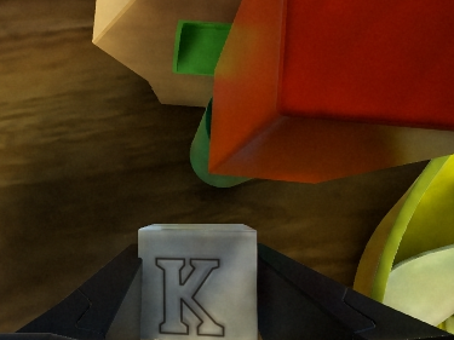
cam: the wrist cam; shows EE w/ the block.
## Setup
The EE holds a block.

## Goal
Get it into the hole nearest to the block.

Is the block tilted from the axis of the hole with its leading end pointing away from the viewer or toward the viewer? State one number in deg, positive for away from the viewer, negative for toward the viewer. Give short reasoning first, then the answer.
Leading end at (197, 226)
20 mm back along its center line: (197, 295)
If it were straight, that would be at (191, 295)
The difference has a component of 0.7 px away from the viewer
At about 0.65 px/mm, that's 0.7 / 0.65 = 1.1 mm
Its tail end leans asin(1.1 / 20) = 3° that way, so its leading end points toward the viewer
Final answer: -3
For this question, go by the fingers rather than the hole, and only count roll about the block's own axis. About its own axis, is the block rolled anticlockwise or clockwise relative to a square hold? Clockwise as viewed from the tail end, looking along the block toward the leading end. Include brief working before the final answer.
Across its leading end, its midline runs from (146, 225) to (250, 226)
Square in the fingers, that would run from (145, 226) to (248, 226)
So it's rolled about 8° anticlockwise
Final answer: anticlockwise
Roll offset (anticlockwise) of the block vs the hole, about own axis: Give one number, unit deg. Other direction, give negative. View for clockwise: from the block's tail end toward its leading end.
7
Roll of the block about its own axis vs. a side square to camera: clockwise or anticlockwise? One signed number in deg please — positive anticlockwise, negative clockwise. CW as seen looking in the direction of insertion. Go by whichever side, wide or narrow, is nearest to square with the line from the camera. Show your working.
Across its leading end, its midline runs from (146, 225) to (250, 226)
Square to the camera, that would run from (146, 226) to (250, 226)
So it's rolled about 1° anticlockwise
Final answer: 1
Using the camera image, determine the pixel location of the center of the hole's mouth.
(231, 54)
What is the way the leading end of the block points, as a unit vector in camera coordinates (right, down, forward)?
[0.00, -1.00, 0.02]
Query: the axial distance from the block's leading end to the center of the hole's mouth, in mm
51.3
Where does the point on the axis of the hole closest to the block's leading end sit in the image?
(218, 228)
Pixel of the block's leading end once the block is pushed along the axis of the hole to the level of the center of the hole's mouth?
(210, 54)
